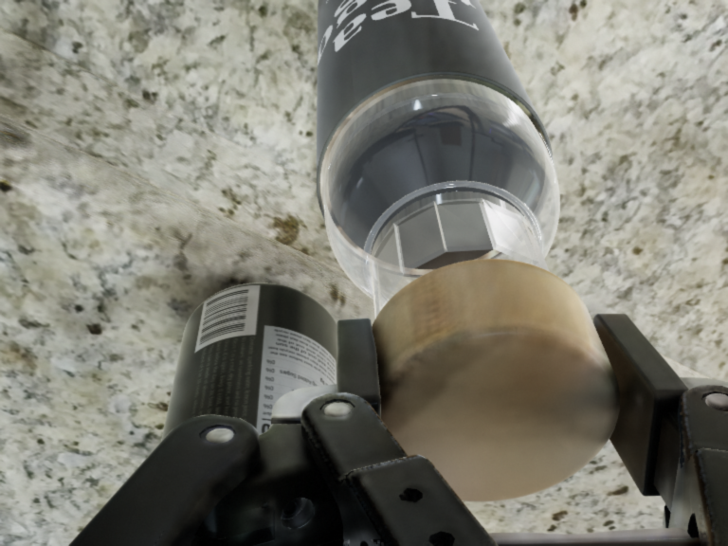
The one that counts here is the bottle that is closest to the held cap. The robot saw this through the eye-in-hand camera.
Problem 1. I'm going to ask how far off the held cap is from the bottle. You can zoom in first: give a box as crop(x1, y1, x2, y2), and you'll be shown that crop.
crop(360, 180, 690, 510)
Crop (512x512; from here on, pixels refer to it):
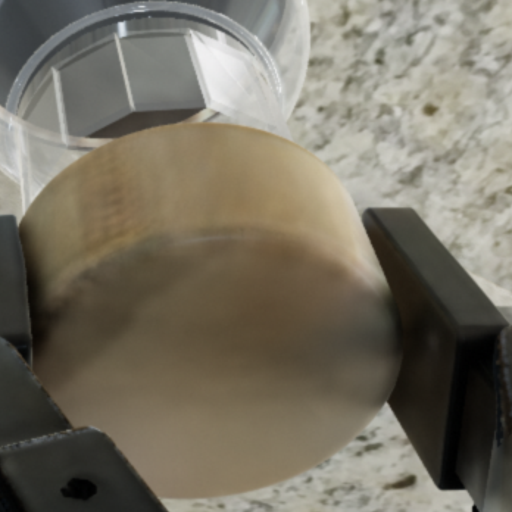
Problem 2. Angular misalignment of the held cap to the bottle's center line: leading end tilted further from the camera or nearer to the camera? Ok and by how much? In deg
Further, 1°
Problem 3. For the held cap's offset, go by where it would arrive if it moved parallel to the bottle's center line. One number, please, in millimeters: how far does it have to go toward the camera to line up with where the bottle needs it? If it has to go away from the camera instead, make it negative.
-2 mm
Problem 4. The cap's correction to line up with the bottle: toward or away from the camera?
Away
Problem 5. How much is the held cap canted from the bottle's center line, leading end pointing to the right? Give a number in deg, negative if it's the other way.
1
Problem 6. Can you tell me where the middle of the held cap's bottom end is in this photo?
(183, 262)
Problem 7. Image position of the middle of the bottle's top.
(164, 216)
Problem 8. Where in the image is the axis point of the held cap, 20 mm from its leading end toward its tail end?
(206, 366)
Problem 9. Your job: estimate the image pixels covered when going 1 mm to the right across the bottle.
6.6
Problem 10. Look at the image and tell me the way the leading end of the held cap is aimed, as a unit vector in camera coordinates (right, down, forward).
[-0.03, -0.59, 0.81]
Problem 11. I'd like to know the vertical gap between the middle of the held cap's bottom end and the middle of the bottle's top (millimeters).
13 mm
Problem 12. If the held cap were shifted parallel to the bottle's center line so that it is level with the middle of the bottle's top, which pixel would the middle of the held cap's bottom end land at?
(168, 205)
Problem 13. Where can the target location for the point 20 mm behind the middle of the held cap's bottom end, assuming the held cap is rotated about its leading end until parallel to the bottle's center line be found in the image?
(209, 368)
